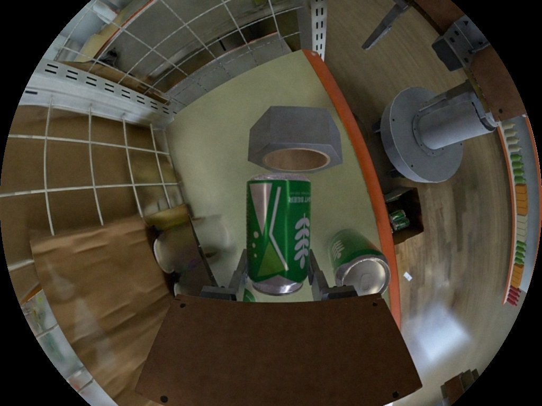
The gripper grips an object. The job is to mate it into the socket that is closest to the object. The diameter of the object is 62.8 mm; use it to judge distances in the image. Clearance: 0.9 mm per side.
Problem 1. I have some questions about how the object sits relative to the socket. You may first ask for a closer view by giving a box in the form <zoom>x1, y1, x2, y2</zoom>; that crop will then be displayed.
<zoom>120, 80, 400, 360</zoom>
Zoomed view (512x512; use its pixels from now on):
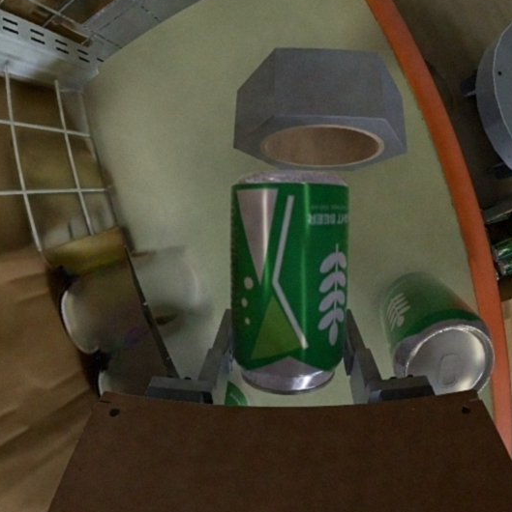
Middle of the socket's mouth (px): (322, 149)
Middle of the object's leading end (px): (289, 175)
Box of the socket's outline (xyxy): [265, 127, 378, 165]
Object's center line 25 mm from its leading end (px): (289, 222)
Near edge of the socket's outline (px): (325, 126)
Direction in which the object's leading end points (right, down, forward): [0.01, -1.00, -0.05]
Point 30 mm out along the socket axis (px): (322, 200)
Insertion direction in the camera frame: [0.02, -0.99, 0.12]
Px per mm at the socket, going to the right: 1.8
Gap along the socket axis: 1.86 cm
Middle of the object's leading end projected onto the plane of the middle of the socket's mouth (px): (290, 142)
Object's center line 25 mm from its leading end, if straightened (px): (289, 222)
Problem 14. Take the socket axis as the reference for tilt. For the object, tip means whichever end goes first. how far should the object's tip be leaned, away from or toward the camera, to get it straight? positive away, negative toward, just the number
+10°
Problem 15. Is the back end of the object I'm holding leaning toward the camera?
No.
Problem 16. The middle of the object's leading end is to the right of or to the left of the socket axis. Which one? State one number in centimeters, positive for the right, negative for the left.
-1.77
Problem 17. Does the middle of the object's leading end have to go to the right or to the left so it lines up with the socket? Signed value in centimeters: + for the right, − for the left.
1.77
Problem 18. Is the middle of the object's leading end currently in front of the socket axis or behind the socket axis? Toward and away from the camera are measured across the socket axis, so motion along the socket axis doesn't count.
In front
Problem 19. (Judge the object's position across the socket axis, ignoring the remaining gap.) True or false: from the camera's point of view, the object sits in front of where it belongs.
True
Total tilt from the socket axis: 10°
